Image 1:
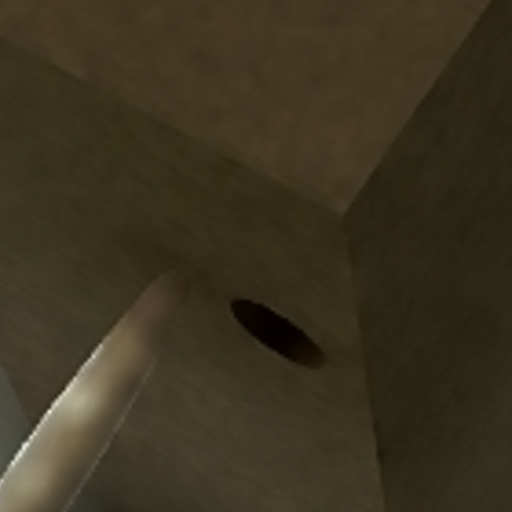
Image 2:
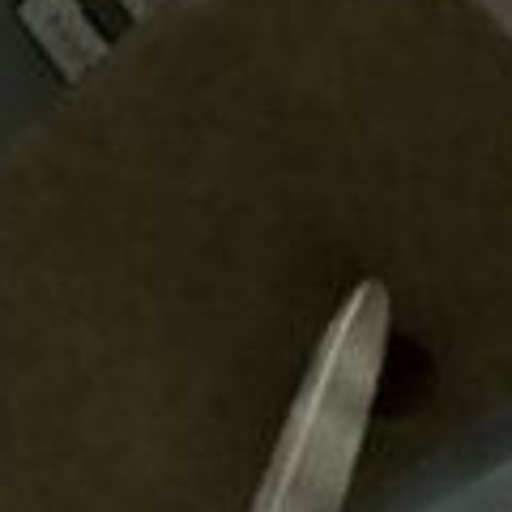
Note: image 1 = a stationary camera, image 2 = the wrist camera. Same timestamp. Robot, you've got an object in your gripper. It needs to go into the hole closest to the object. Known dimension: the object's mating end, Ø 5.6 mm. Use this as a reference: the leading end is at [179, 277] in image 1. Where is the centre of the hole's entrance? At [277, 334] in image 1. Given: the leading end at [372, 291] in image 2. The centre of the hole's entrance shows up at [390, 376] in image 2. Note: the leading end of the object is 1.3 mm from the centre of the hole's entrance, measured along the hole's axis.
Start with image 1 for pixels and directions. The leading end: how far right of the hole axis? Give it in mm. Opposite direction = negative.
-8
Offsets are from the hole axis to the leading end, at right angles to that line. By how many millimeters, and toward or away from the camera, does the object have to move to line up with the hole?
2 mm away from the camera.
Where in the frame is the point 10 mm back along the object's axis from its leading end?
[107, 384]
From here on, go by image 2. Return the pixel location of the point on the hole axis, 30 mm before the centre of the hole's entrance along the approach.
[340, 509]
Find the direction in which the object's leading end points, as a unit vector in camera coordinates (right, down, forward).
[0.17, -0.35, 0.92]
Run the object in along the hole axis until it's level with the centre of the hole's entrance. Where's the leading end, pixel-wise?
[374, 286]
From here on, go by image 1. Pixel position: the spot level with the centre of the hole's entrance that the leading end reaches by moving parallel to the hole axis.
[189, 264]
